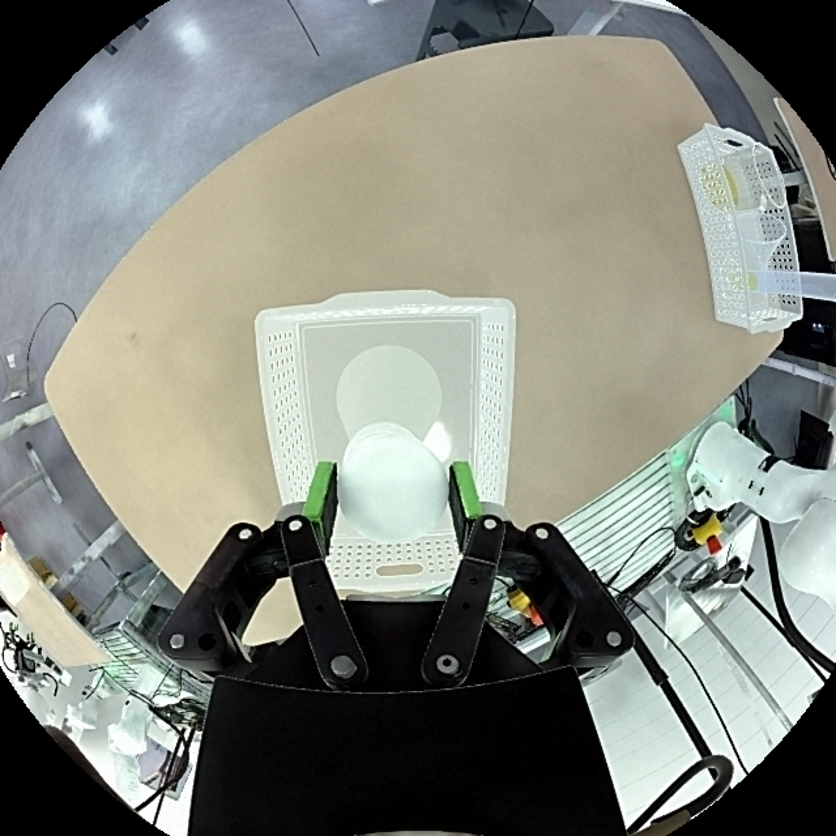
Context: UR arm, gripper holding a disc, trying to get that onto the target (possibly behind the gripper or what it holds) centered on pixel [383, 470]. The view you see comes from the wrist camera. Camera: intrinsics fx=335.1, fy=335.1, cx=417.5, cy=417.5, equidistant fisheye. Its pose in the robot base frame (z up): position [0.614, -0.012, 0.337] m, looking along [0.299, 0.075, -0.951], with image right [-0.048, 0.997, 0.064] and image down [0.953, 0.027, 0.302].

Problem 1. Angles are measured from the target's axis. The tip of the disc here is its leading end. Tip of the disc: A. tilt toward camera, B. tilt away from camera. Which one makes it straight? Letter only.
A
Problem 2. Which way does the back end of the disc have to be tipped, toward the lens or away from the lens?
Away from the lens
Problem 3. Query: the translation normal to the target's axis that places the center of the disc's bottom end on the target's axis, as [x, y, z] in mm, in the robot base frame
[-0.5, -5.0, 0.0]
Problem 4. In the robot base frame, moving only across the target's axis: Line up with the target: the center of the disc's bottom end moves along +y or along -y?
-y
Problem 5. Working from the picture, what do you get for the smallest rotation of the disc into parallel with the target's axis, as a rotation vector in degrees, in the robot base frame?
[-1, 18, 0]
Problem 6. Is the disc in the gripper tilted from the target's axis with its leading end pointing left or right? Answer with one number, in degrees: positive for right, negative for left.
1
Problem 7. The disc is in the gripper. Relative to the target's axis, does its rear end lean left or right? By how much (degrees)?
Left, 1 degree
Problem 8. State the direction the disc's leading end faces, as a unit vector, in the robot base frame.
[0.30, 0.01, -0.95]
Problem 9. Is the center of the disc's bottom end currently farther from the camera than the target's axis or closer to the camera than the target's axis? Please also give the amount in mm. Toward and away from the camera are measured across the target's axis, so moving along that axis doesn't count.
0 mm
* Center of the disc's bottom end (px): [393, 486]
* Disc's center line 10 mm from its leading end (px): [392, 490]
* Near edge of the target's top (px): [385, 430]
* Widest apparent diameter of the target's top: 83 px
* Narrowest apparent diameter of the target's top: 74 px
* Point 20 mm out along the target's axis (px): [382, 488]
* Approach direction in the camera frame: [-0.06, -0.30, 0.95]
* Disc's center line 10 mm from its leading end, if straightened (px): [393, 496]
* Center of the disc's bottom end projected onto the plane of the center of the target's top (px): [393, 471]
